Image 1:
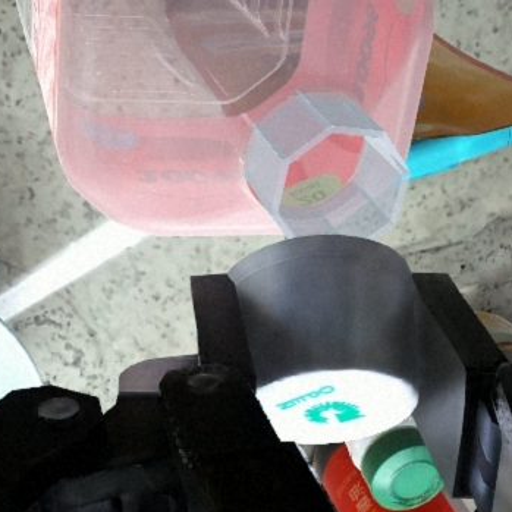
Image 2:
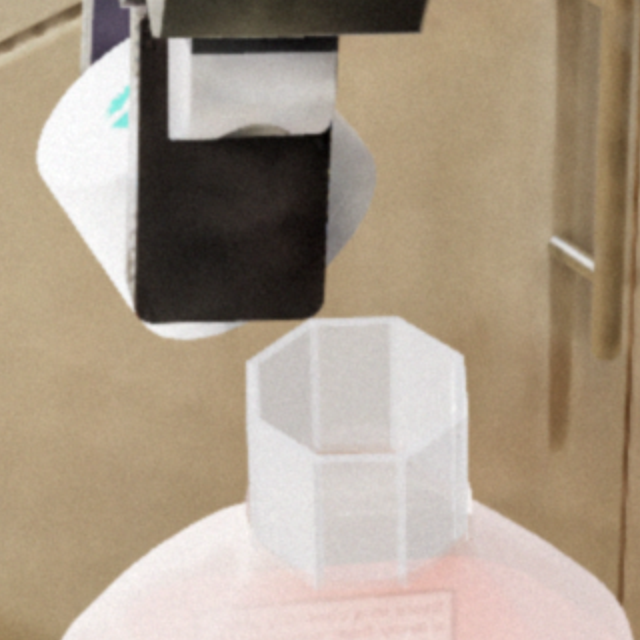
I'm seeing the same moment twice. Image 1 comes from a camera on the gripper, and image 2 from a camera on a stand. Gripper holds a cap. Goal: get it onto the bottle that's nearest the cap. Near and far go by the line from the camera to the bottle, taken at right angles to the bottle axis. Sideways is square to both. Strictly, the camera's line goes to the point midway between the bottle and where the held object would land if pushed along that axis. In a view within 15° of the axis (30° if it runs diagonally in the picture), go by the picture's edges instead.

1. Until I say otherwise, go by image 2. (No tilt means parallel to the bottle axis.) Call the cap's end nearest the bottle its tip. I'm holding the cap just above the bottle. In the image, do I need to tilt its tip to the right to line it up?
No
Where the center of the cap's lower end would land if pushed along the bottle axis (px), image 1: [286, 244]
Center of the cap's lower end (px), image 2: [256, 237]
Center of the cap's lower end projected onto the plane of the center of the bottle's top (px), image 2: [261, 345]
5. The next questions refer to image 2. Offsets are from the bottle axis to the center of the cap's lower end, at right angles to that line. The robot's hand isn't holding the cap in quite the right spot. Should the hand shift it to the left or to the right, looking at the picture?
It should shift it to the right.
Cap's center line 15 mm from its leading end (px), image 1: [323, 364]
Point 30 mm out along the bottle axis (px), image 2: [352, 184]
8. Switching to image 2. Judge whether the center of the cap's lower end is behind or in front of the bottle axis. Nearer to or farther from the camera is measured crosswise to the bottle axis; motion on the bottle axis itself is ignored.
Behind
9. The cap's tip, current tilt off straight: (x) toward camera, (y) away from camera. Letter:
x
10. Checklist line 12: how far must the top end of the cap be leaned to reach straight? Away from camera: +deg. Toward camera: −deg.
-5°
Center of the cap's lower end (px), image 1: [315, 286]
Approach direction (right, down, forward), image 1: [-0.24, -0.48, 0.84]
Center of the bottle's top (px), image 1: [340, 193]
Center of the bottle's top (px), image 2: [356, 387]
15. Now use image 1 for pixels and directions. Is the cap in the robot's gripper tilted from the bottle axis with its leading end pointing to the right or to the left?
Right
